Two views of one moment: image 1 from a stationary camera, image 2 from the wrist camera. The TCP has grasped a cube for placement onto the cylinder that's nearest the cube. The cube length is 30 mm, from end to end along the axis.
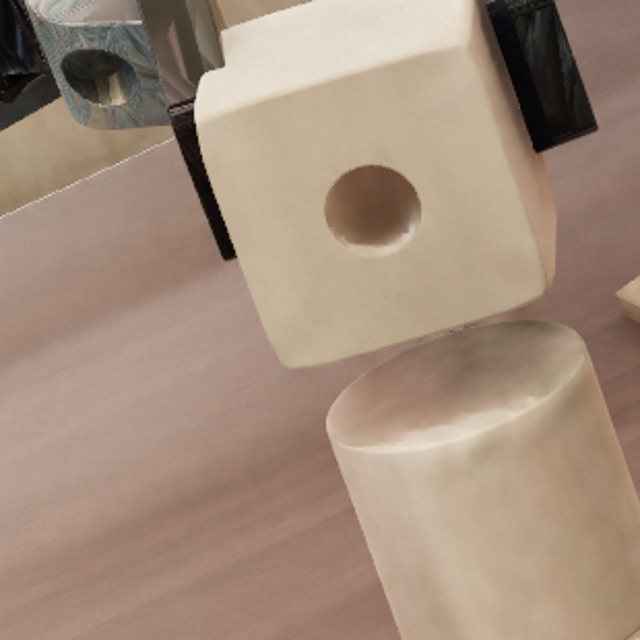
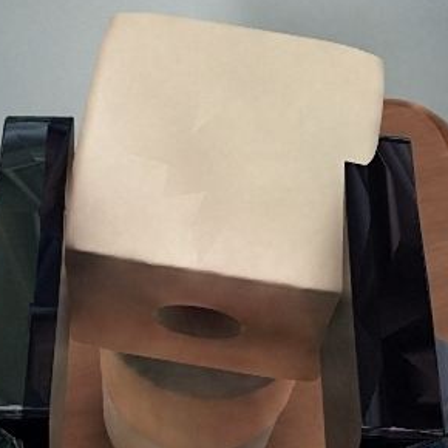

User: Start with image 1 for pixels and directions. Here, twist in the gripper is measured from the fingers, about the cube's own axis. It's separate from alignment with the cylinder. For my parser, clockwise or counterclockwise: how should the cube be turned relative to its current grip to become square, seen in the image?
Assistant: counterclockwise
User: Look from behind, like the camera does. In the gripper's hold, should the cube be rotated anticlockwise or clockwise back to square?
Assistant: It should be rotated anticlockwise by 8 degrees.
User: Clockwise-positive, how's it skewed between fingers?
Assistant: +8°
